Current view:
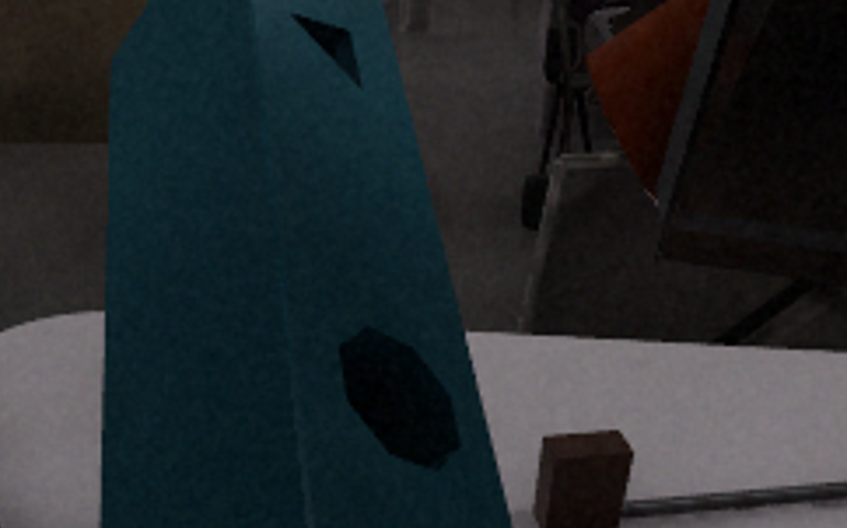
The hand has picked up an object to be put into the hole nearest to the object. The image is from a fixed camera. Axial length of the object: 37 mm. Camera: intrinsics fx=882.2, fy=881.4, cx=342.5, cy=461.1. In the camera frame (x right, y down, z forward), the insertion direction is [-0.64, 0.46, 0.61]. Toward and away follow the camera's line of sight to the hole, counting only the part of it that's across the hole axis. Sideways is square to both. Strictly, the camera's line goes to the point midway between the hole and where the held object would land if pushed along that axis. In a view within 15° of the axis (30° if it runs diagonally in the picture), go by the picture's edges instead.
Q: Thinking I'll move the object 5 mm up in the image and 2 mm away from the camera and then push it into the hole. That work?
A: Not yet. That move goes the wrong way. Swing the object's back end 8.6 degrees up in the image and 5.4 degrees towards the camera, pivoting on its leading end. Move the object 5 mm down in the image and 2 mm away from the camera. Then push it straight in.
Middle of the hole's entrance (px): (401, 397)
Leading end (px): (629, 137)
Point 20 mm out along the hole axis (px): (579, 264)
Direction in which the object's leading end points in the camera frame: [-0.77, 0.38, 0.52]
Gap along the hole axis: 29 mm
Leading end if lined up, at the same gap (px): (677, 192)
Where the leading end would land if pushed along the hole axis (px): (359, 359)
